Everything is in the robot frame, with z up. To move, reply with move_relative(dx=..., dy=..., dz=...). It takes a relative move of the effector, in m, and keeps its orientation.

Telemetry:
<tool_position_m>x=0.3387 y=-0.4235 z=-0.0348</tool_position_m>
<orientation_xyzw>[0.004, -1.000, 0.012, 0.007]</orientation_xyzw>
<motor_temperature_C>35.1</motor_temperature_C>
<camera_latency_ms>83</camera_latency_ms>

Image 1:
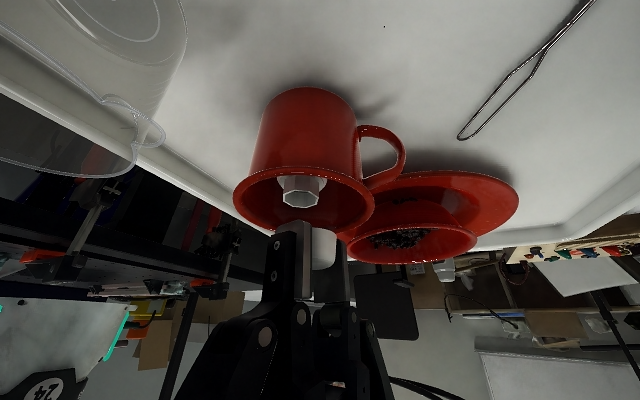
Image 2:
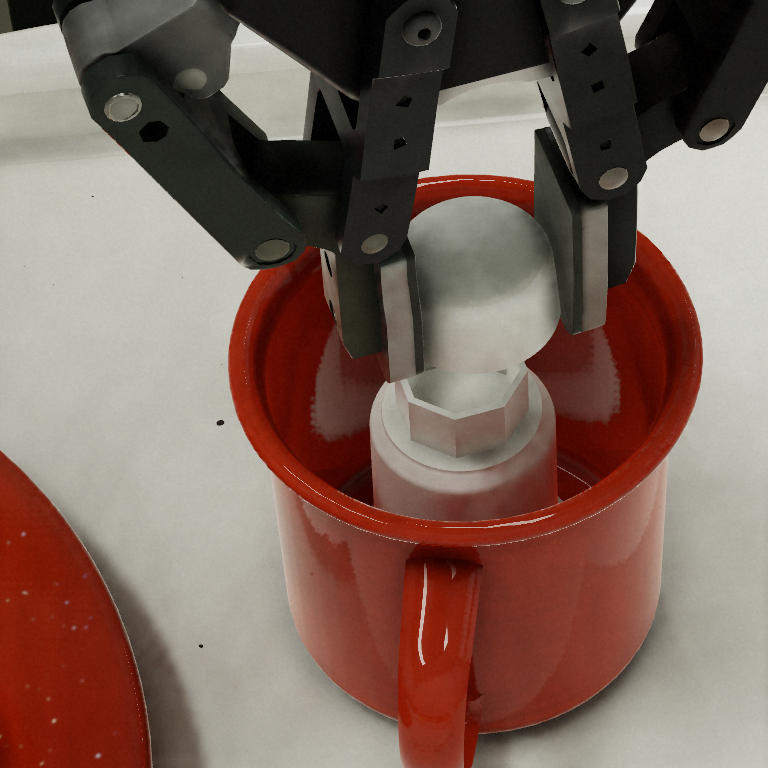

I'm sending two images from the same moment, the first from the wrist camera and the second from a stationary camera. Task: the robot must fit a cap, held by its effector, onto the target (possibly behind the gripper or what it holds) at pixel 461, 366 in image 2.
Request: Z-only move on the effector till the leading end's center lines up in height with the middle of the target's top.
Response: move_relative(dx=0.0000, dy=0.0000, dz=-0.0299)

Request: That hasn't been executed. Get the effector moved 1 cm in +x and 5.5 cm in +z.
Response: move_relative(dx=0.0100, dy=0.0000, dz=0.0550)
